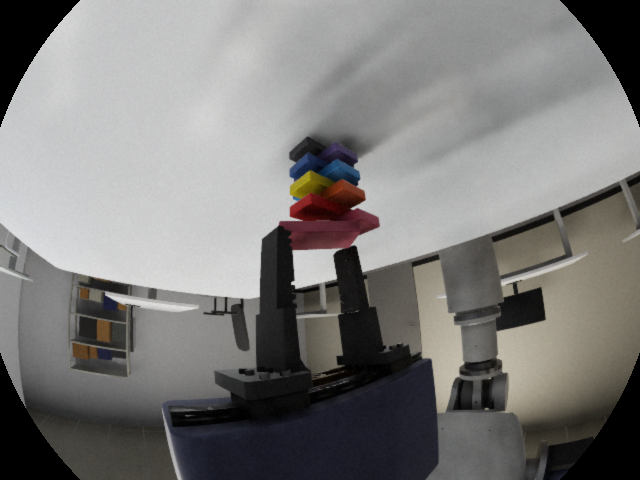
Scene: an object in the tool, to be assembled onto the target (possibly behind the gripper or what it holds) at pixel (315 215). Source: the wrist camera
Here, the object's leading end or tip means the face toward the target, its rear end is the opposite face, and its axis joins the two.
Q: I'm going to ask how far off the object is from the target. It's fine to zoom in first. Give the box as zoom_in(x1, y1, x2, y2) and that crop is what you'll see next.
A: zoom_in(260, 150, 390, 280)
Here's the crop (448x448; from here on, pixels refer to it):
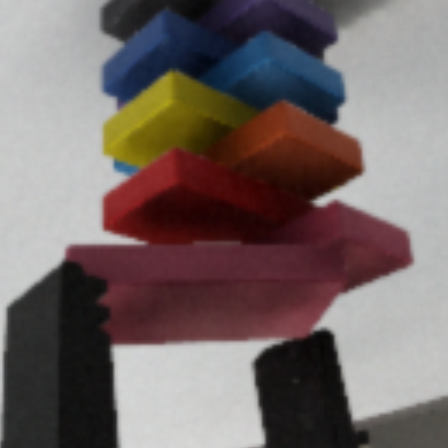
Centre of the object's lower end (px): (195,277)
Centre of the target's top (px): (192,227)
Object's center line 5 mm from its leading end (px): (200,305)
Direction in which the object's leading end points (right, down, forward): [-0.18, -0.86, 0.47]
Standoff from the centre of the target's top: 9 mm
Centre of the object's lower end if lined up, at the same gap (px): (194,278)
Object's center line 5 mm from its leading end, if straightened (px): (196,307)
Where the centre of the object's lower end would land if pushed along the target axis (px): (192,226)
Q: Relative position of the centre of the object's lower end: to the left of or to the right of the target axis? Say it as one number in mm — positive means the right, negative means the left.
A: 0
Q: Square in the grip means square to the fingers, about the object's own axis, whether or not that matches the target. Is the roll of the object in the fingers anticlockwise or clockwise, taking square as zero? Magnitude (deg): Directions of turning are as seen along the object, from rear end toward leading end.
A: Anticlockwise, 25 deg
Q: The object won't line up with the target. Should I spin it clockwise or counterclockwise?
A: Spin it 26° clockwise.
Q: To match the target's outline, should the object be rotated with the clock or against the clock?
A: with
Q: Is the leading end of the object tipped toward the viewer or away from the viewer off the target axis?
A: Away
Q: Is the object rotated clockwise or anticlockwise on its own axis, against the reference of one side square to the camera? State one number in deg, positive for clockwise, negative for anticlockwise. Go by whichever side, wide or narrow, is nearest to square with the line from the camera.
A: 20
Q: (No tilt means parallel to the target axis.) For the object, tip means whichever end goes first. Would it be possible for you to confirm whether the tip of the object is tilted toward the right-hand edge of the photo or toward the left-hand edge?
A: It is tilted toward the left-hand edge.
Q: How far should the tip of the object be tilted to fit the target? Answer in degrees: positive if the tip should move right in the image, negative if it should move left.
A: +7°
